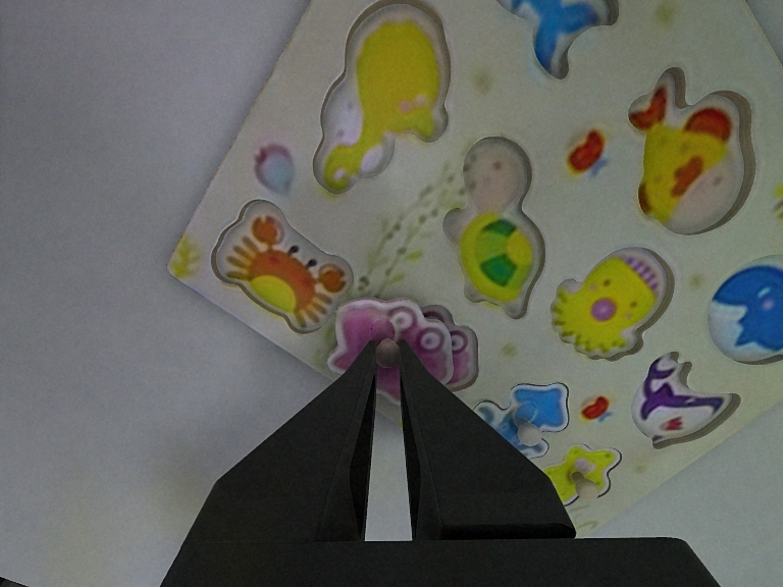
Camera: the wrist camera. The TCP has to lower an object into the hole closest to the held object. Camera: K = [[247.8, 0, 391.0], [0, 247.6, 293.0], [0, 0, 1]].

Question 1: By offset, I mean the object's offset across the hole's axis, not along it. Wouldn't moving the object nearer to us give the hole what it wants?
No
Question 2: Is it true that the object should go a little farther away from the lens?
Yes
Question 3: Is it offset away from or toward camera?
Toward
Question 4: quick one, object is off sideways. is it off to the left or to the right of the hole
to the left
